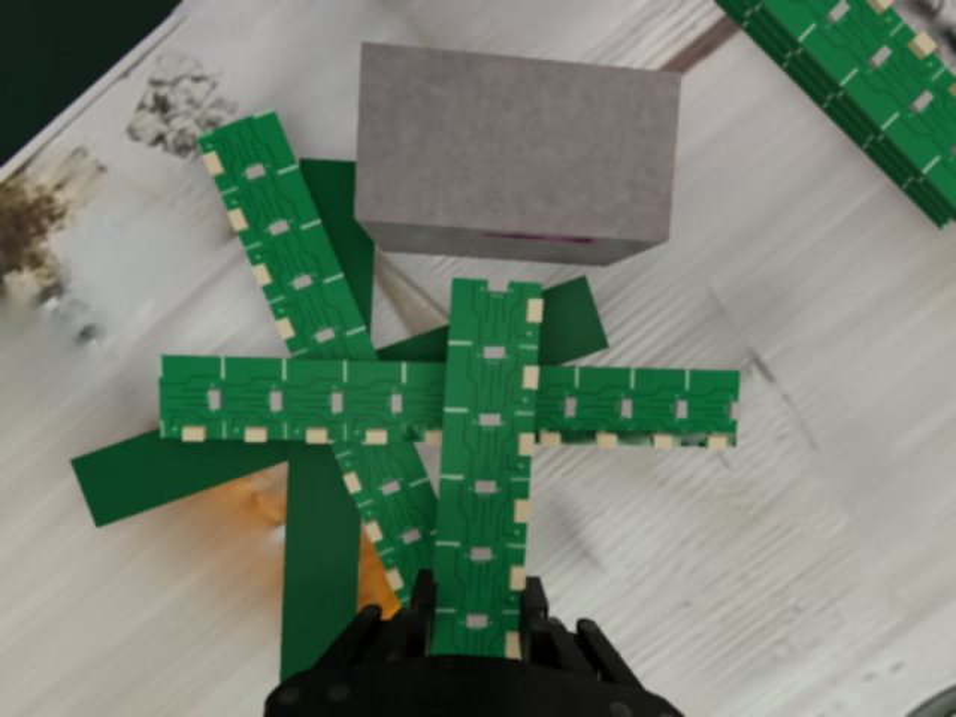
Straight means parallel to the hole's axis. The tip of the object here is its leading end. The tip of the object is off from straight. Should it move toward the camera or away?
toward
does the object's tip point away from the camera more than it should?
yes
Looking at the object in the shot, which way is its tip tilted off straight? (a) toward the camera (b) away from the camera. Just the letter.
b
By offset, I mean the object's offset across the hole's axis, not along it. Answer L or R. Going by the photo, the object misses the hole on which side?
L
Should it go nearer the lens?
Yes
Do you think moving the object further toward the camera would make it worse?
No
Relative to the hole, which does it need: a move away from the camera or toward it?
toward
